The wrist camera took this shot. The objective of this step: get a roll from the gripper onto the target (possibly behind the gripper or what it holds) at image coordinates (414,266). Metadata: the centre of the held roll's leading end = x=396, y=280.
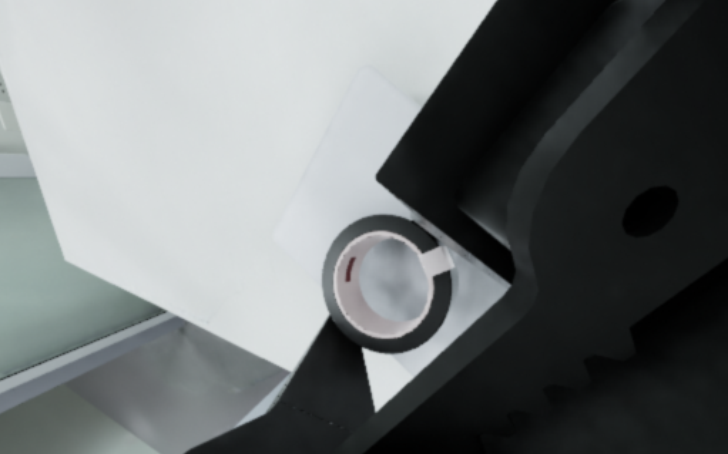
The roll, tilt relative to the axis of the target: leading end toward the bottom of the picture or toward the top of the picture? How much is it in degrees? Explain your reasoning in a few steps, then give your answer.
Leading end at x=396, y=280
20 mm back along its center line: x=379, y=285
If it were straight, that would be at x=380, y=297
The difference has a component of 10.8 px toward the top of the picture
At about 2.38 px/mm, that's 10.8 / 2.38 = 4.5 mm
Its rear end leans asin(4.5 / 20) = 13° that way, so its leading end points toward the bottom of the picture
Answer: 13 deg down
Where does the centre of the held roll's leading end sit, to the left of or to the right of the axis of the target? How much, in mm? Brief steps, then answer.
Leading end at x=396, y=280, target at x=414, y=266
Gap along the axis ≈ 14.4 mm
Pushed straight on, it lands at x=405, y=270
Its miss has a component of 8.9 px left
Scale that way ≈ 1.98 px/mm
Offset = 8.9 / 1.98 = 4.5 mm
Answer: 4.5 mm left
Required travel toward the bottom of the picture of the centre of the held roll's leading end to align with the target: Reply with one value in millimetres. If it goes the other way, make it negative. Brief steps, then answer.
Leading end at x=396, y=280, target at x=414, y=266
Gap along the axis ≈ 14.4 mm
Pushed straight on, it lands at x=405, y=270
Its miss has a component of 4.7 px toward the bottom of the picture
Scale that way ≈ 1.91 px/mm
Offset = 4.7 / 1.91 = 2.5 mm
Answer: -2.5
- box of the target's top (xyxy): [268, 59, 652, 418]
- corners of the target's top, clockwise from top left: x=360, y=59, x=652, y=313, x=454, y=418, x=268, y=238
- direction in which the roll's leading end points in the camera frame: [0.41, -0.09, 0.91]
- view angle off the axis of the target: 23 deg
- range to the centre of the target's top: 13.1 cm
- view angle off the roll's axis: 21 deg
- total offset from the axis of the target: 5.1 mm
